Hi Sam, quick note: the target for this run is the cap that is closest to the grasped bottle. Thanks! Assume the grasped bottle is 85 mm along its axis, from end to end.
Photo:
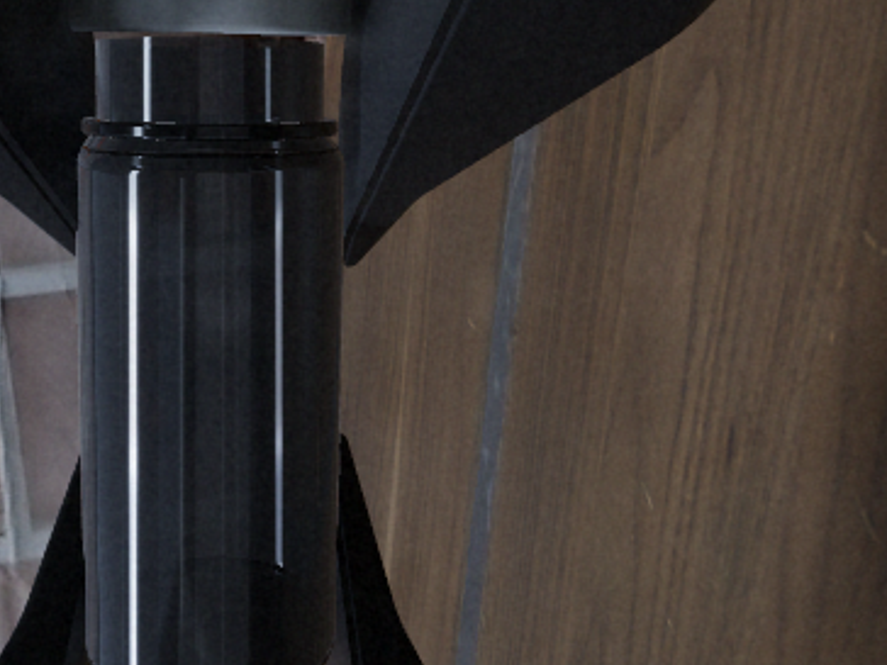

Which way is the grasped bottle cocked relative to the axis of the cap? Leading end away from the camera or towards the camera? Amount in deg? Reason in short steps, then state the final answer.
If it were straight, the grasped bottle would be seen about 90° from end-on
It's seen about 88° from end-on
Its back end leans 90 - 88 = 2° towards the camera, so its leading end points away from the camera
So: Away, 2°

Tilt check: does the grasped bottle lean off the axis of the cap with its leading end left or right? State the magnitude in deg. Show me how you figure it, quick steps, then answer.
Leading end at (211, 43)
50 mm back along its center line: (211, 403)
If it were straight, that would be at (211, 396)
The difference has a component of 0.1 px right
At about 7.05 px/mm, that's 0.1 / 7.05 = 0.0 mm
Its back end leans asin(0.0 / 50) = 0° that way
So: 0°
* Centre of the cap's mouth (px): (211, 32)
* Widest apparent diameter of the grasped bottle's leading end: 227 px
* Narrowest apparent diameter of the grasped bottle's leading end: 10 px
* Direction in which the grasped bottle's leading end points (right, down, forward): [0.01, -0.99, -0.13]
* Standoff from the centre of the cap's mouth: 1.3 mm
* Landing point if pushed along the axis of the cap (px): (211, 33)
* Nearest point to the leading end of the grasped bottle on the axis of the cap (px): (211, 43)
